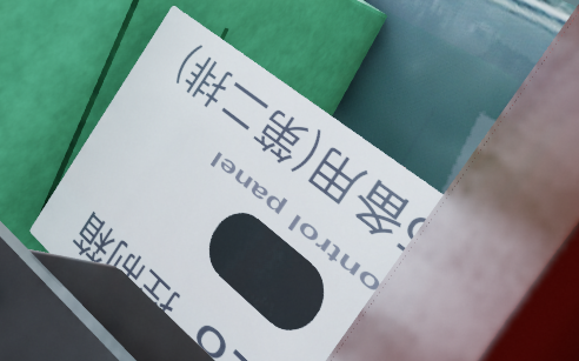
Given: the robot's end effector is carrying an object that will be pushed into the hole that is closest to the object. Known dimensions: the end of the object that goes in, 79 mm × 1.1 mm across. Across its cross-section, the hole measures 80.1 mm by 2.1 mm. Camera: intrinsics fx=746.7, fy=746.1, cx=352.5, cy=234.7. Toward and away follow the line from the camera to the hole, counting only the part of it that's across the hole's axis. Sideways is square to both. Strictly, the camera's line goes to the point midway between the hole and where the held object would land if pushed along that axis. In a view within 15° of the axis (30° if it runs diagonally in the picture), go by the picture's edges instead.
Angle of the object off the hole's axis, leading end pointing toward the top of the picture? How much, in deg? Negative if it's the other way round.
-1
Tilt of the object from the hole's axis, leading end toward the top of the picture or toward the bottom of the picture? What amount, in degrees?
Down, 1 degree
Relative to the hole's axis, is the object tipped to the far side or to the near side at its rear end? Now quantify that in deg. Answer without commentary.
Near side, 1 degree
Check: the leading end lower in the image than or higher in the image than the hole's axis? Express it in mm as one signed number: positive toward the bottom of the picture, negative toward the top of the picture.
-3
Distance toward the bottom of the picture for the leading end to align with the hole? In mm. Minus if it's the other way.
3
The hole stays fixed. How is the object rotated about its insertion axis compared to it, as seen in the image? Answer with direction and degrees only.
clockwise 12 degrees
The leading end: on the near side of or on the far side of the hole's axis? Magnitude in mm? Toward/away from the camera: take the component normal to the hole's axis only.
Near side, 5 mm
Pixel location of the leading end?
(100, 120)
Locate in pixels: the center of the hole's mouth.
(84, 118)
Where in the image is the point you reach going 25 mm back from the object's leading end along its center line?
(150, 164)
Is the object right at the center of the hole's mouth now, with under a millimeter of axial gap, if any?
No
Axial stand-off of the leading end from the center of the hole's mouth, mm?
10 mm
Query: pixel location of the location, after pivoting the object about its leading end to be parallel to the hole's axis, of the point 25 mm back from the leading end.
(150, 166)
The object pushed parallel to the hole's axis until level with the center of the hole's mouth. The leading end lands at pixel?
(81, 103)
